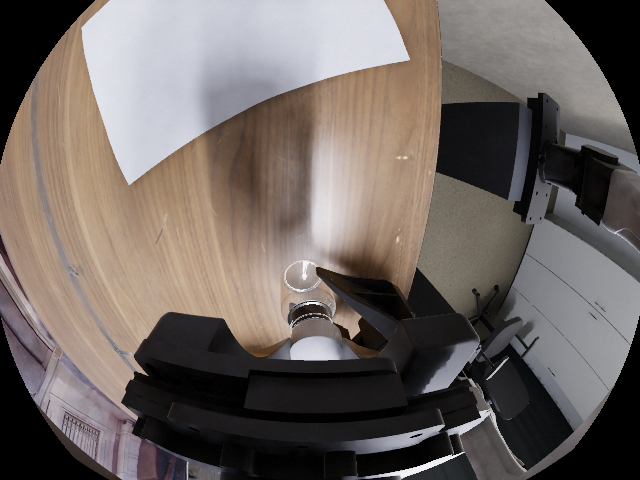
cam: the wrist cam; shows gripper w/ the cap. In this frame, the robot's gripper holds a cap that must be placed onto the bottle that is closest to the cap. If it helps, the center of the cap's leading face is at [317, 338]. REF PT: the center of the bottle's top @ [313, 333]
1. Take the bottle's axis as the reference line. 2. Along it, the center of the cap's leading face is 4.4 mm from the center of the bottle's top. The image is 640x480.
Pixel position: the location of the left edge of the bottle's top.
[291, 337]
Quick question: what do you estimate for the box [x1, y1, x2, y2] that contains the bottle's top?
[291, 319, 334, 346]
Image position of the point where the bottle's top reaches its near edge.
[310, 319]
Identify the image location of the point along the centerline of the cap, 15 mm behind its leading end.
[317, 352]
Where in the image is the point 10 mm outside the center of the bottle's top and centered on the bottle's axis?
[314, 344]
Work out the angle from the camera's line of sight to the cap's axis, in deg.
43°
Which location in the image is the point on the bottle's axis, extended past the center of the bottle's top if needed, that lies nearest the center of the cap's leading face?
[313, 338]
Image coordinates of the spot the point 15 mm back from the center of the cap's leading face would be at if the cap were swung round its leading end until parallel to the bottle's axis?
[320, 353]
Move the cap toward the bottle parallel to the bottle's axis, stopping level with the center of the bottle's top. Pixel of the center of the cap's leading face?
[316, 333]
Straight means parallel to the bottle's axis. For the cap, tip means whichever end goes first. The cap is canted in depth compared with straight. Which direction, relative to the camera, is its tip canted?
Away from the camera
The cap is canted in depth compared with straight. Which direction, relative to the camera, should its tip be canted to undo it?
Toward the camera
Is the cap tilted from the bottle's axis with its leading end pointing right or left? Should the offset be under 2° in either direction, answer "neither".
right
